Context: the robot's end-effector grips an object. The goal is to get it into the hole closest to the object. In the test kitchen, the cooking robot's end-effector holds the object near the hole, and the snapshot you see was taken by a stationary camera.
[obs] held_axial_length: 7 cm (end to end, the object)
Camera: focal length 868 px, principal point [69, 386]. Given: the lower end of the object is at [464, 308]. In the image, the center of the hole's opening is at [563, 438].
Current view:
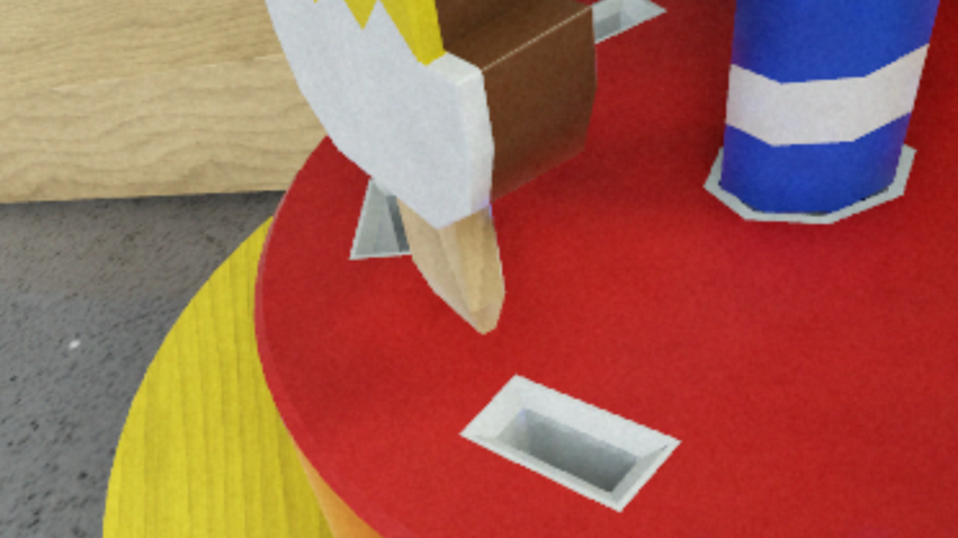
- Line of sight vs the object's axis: 44.7°

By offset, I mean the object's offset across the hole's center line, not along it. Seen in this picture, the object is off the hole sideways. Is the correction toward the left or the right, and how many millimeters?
Toward the right, 6.0 mm

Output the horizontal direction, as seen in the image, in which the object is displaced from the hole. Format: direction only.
left
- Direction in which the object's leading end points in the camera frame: [0.44, 0.63, 0.64]
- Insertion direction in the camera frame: [0.43, 0.63, 0.64]

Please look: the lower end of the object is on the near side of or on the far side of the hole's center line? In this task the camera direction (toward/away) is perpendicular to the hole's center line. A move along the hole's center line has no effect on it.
Far side

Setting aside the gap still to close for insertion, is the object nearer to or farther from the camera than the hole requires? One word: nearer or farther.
farther
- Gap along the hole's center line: 9.2 mm
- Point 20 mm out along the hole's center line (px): [545, 265]

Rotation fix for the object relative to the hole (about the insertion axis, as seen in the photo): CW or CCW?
CCW

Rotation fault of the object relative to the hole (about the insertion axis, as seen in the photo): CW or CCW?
CW
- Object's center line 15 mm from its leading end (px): [434, 170]
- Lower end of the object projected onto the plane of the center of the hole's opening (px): [477, 377]
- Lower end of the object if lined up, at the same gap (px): [556, 366]

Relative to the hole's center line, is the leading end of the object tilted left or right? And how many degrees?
0.8° right
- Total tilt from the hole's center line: 0.8°
